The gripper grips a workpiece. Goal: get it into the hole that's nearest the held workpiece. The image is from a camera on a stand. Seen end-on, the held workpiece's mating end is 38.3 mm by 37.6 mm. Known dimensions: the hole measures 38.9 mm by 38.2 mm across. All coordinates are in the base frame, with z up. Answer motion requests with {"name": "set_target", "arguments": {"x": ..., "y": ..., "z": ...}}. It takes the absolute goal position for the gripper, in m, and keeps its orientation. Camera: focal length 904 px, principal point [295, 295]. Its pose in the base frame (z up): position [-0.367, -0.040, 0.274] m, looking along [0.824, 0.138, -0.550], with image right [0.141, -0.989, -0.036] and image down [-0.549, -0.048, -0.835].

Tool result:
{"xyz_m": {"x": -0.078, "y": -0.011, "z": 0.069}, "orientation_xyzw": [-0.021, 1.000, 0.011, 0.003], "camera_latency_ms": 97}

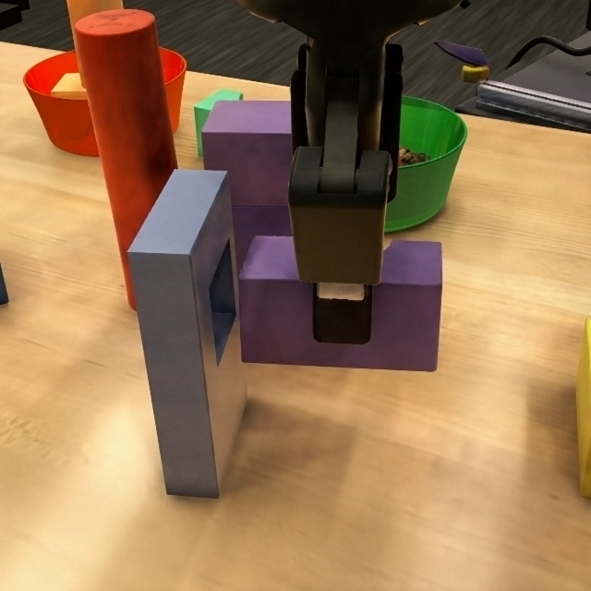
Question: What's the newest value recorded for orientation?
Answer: [-0.021, 1.000, 0.011, 0.003]

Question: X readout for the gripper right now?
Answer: -0.078
